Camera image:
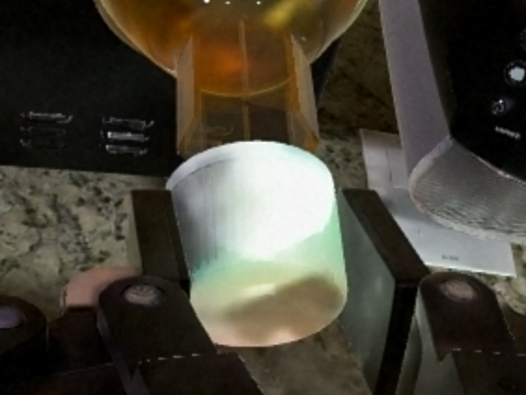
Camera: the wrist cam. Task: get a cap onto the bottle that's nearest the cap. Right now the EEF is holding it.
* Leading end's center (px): (248, 193)
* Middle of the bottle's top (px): (248, 146)
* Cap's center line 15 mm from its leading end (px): (252, 261)
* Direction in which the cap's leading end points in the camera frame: [0.02, -0.84, 0.54]
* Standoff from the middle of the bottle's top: 7.8 mm
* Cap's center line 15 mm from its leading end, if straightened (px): (253, 260)
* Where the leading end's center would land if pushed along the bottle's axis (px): (246, 161)

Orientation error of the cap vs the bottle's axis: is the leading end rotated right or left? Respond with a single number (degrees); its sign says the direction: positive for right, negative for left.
0

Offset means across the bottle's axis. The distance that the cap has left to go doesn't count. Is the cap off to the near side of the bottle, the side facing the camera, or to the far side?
far

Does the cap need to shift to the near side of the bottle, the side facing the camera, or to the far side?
near
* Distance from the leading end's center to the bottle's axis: 4.3 mm
